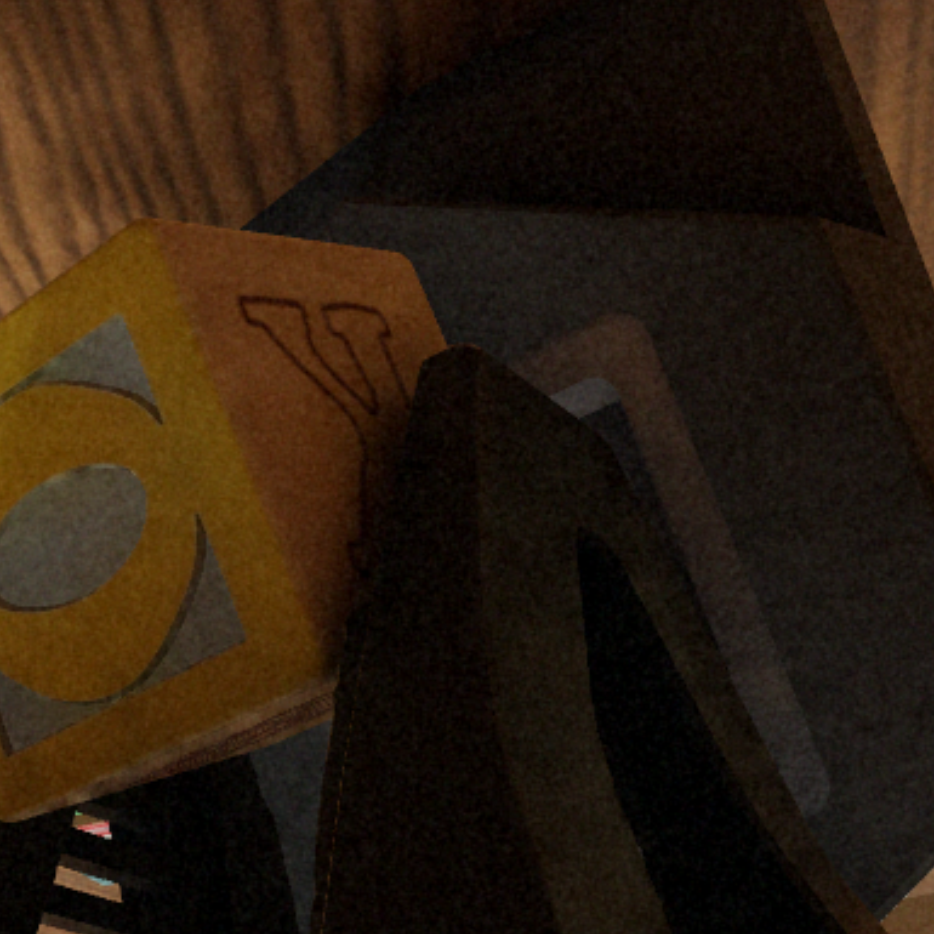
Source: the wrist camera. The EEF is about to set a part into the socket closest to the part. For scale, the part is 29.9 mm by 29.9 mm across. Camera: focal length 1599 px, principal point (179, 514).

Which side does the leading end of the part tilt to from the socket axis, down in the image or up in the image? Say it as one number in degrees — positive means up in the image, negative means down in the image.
-0.2

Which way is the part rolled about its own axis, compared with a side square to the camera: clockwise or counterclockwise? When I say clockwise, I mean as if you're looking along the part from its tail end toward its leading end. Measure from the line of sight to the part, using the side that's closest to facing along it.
counterclockwise

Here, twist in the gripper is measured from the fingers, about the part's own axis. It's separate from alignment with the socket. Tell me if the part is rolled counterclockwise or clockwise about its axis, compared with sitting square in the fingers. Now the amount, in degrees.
2.5° counterclockwise

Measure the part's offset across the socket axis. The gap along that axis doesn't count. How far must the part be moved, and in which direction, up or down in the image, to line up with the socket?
12.8 mm down

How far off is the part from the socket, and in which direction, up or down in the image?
12.8 mm up

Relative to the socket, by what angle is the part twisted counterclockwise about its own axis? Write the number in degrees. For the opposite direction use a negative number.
2.8
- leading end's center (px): (326, 509)
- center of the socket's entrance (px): (504, 632)
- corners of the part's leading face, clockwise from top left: (127, 419), (405, 242), (568, 617), (254, 752)
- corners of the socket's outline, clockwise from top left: (286, 518), (608, 368), (768, 770), (410, 871)
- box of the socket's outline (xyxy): [286, 368, 768, 871]
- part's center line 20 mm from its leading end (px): (166, 525)
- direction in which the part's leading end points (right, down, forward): [0.62, -0.06, 0.79]
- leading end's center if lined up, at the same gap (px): (351, 673)
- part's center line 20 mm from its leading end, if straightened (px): (168, 525)
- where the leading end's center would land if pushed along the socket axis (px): (483, 492)
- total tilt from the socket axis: 0.7°
